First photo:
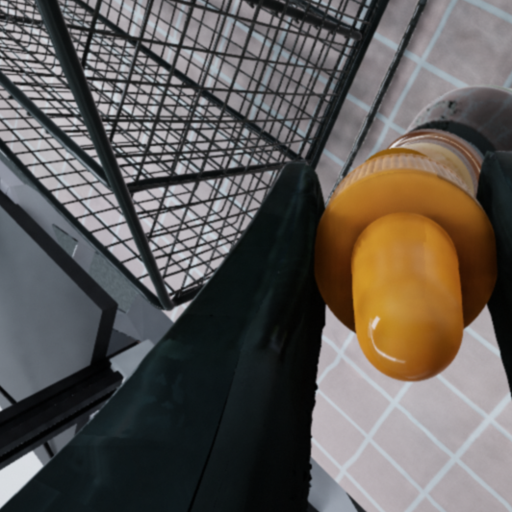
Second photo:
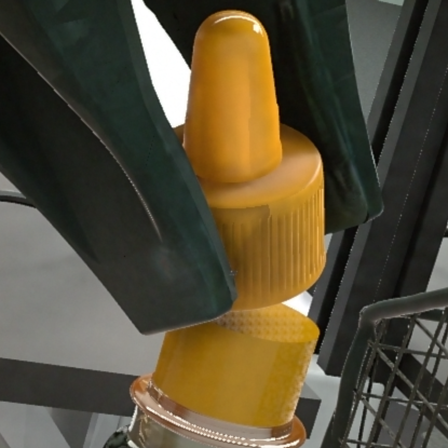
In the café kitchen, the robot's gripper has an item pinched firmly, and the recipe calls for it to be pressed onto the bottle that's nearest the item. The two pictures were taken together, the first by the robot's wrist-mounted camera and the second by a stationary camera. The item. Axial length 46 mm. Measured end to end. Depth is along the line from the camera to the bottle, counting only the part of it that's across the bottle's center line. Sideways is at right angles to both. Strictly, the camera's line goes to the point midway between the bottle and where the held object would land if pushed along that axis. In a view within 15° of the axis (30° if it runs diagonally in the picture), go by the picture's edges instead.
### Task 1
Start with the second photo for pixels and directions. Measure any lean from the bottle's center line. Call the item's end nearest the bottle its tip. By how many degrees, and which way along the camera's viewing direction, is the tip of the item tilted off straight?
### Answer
20° away from the camera
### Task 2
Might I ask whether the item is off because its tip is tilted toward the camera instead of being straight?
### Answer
No
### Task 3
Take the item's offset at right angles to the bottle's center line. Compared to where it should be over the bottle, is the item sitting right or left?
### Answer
left
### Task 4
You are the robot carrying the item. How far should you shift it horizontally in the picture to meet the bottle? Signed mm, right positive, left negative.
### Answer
+5.2 mm
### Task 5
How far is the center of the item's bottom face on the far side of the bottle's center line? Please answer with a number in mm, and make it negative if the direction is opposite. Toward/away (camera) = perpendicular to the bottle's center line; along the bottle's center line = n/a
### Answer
-1.1
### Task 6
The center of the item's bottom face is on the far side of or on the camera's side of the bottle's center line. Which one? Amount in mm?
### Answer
1.1 mm to the camera's side
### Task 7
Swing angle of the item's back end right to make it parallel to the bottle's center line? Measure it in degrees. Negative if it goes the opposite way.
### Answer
13
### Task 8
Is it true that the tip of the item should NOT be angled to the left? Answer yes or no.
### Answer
no
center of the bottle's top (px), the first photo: [399, 204]
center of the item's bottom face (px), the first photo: [401, 231]
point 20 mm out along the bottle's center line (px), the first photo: [356, 226]
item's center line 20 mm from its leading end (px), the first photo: [403, 263]
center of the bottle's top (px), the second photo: [248, 312]
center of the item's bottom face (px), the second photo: [232, 258]
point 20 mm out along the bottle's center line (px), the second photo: [280, 203]
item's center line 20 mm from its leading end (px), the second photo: [231, 157]
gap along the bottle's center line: 8.6 mm
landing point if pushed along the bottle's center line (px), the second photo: [218, 305]
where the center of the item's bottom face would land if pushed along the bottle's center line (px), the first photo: [417, 221]
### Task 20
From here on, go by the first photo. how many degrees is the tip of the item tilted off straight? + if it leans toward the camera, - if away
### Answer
-21°
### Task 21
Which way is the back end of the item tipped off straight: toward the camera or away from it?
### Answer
The back end is tipped toward the camera.
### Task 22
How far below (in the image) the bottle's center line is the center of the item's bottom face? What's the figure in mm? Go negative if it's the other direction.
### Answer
5.1
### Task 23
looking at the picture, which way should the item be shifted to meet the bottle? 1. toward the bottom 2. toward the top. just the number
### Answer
2
